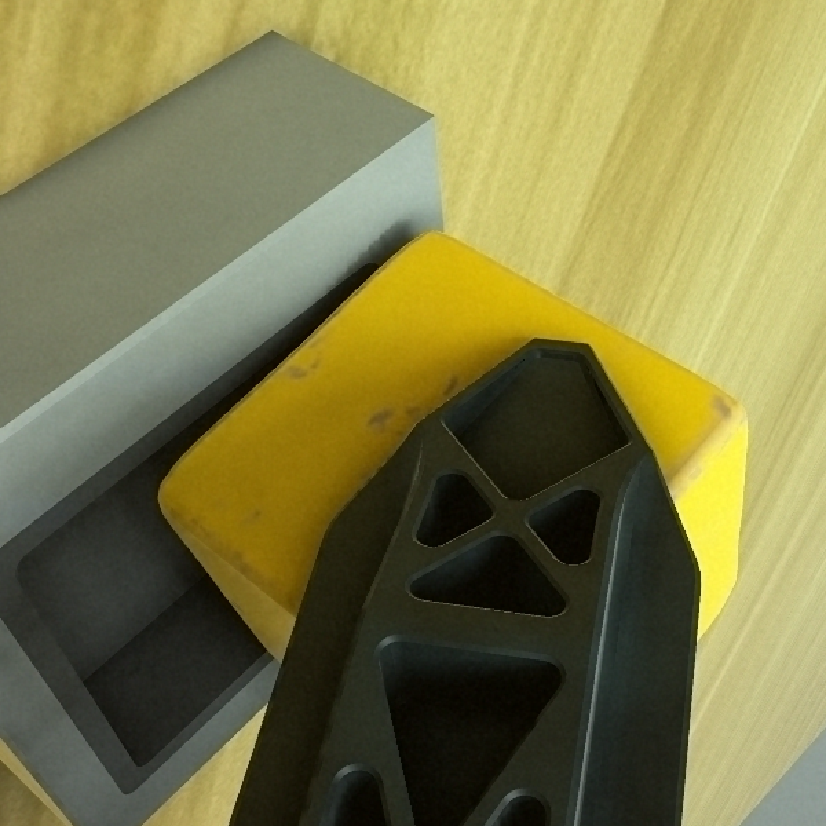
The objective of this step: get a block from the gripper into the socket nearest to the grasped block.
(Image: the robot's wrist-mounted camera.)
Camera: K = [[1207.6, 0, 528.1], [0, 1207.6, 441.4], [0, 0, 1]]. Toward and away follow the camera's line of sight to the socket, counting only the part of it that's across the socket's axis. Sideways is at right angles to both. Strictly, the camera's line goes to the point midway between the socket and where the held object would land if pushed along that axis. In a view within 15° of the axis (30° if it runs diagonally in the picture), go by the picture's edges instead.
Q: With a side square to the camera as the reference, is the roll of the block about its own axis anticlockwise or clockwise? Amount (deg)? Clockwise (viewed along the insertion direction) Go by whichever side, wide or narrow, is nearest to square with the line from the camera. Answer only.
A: 16° clockwise
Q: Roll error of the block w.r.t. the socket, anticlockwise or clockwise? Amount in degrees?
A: 9° anticlockwise
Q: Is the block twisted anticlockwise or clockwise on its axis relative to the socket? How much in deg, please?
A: 9° anticlockwise
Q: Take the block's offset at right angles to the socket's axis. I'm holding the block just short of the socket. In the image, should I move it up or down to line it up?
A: down
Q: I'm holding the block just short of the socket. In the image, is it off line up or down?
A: up
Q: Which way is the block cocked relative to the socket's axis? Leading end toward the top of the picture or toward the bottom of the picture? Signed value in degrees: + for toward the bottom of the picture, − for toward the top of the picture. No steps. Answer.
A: -1
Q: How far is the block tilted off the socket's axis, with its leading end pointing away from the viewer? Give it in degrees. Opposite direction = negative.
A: 1
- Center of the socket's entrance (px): (244, 542)
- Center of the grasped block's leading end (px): (341, 449)
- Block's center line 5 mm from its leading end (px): (373, 472)
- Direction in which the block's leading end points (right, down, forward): [-0.76, -0.50, 0.41]
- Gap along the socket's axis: 3 mm
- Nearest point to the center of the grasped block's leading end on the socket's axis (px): (266, 558)
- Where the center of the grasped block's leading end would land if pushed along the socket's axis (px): (319, 434)
